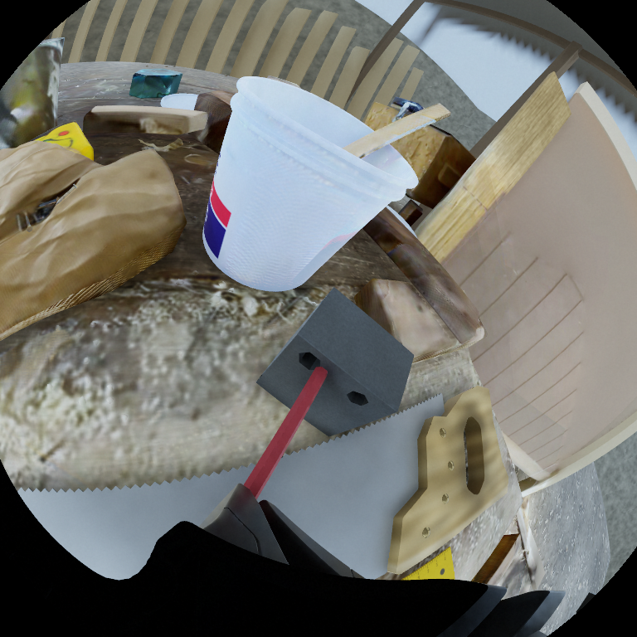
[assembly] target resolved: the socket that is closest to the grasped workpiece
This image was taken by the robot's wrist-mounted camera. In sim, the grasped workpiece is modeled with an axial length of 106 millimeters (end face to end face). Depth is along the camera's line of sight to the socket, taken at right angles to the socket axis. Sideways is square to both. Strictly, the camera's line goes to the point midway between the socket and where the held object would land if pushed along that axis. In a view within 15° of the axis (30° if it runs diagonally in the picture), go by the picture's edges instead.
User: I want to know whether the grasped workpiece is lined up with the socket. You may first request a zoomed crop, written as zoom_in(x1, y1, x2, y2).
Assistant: zoom_in(270, 330, 370, 430)
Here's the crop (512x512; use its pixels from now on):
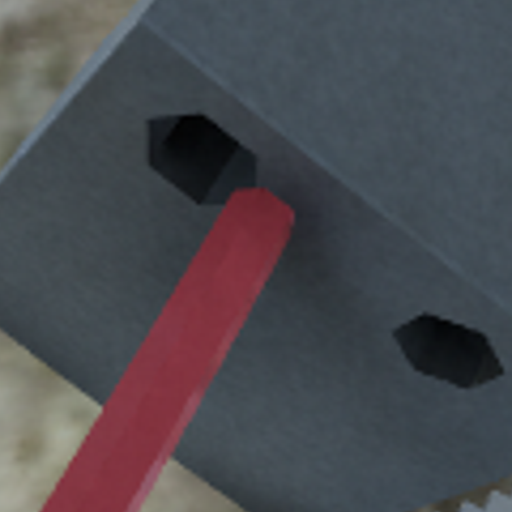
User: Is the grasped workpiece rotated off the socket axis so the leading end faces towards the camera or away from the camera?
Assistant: Away
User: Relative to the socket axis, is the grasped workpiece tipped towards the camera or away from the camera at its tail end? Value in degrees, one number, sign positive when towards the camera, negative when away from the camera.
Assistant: 5
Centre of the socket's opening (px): (201, 161)
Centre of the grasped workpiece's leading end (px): (262, 212)
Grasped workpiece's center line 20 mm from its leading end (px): (158, 395)
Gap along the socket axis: 1.5 mm
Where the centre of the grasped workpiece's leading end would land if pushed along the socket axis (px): (270, 200)
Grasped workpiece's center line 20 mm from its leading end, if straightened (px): (147, 401)
